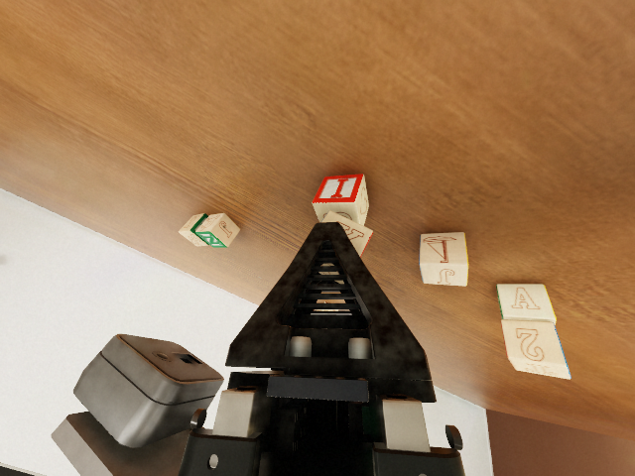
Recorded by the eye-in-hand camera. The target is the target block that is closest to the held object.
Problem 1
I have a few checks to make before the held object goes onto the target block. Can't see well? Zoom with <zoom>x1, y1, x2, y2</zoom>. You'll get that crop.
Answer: <zoom>290, 170, 420, 300</zoom>
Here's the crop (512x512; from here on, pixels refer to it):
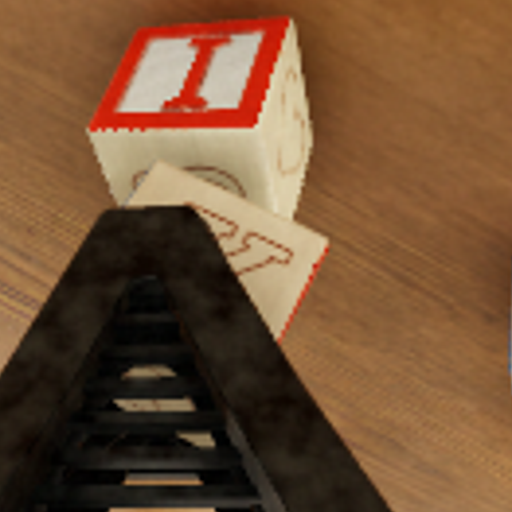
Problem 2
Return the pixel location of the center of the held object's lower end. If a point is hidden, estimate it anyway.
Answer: (229, 242)
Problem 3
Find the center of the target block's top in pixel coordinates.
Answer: (187, 194)
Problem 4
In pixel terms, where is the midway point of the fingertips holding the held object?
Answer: (156, 268)
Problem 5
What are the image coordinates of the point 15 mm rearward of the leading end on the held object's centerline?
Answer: (188, 311)
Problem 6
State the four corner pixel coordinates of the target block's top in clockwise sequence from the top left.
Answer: (83, 130), (257, 127), (285, 254), (132, 247)
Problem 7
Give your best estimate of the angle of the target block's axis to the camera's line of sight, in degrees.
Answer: 49
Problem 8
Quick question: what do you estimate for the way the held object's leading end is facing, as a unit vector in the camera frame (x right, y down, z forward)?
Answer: [0.50, -0.76, 0.42]
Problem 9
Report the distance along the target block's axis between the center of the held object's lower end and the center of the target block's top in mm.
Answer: 6.8 mm
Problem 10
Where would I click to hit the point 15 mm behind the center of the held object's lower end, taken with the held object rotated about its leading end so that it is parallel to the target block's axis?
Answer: (207, 313)
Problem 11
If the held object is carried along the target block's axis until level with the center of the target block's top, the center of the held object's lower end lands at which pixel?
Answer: (238, 213)
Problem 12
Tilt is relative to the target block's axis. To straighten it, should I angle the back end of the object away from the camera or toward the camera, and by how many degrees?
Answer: Toward the camera, 8 degrees
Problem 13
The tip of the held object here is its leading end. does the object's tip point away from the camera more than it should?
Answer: no
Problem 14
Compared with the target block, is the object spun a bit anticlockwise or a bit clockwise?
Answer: clockwise
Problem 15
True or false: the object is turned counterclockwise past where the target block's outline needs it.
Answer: False
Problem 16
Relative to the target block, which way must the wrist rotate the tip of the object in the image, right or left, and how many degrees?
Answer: Left, 11 degrees
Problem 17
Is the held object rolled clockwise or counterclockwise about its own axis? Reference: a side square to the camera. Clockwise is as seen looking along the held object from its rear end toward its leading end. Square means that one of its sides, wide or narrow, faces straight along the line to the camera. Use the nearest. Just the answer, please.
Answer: counterclockwise
